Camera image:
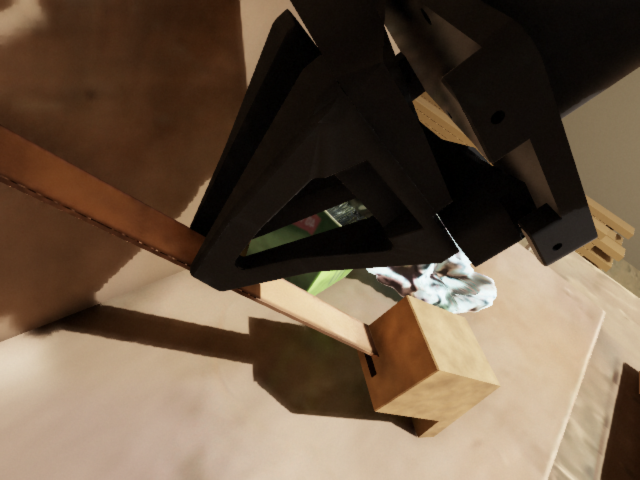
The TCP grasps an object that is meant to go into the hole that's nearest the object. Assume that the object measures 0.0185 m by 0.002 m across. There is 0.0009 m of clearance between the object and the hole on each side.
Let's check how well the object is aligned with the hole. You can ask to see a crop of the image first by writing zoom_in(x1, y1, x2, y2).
zoom_in(240, 280, 410, 450)
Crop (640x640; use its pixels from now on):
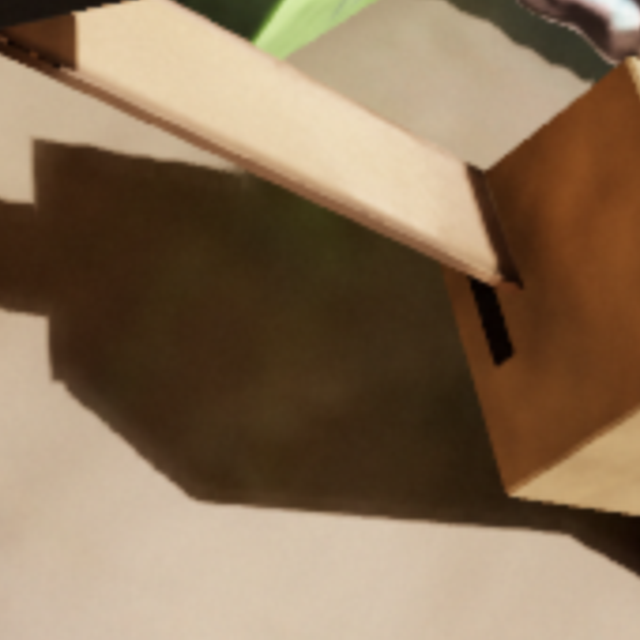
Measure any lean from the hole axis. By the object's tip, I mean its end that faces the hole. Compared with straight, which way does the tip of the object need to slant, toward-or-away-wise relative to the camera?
Toward the camera
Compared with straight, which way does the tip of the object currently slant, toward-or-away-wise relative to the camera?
Away from the camera
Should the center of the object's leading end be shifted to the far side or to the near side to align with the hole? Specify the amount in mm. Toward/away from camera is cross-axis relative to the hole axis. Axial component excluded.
far side, 4 mm
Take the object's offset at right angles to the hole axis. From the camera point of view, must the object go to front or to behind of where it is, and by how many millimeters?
To behind, 4 mm
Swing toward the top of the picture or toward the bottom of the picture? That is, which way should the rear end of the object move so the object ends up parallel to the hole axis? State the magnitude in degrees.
down, 7°
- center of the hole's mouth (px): (483, 291)
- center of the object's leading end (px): (498, 231)
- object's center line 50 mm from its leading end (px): (247, 103)
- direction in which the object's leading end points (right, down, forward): [0.65, 0.44, 0.62]
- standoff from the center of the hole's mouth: 3 mm
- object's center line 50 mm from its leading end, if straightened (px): (198, 147)
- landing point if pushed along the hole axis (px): (516, 236)
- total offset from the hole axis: 9 mm
